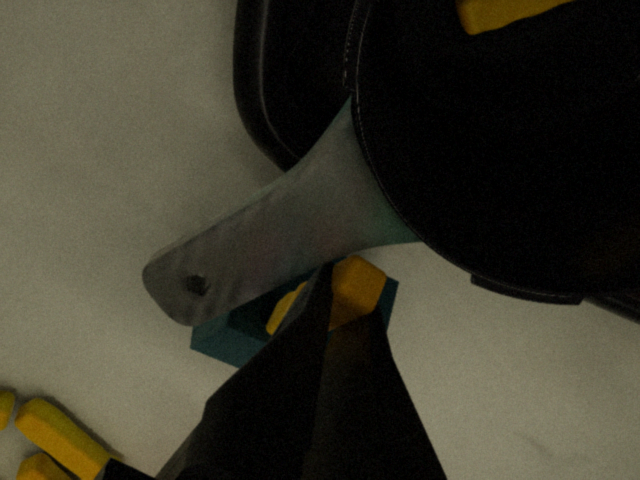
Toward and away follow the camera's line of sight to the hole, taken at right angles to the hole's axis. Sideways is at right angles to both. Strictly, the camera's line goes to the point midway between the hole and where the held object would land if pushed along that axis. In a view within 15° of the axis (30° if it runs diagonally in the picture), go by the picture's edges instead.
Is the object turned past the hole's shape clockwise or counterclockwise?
clockwise

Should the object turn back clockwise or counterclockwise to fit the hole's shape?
counterclockwise

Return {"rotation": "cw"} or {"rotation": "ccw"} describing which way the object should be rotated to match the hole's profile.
{"rotation": "ccw"}

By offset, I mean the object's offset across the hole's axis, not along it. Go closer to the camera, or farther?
Farther.

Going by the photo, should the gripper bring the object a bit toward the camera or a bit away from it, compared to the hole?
A bit away from the camera, 3.7 mm.

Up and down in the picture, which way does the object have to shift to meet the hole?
Up

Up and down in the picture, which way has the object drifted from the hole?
Down

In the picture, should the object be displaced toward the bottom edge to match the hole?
No
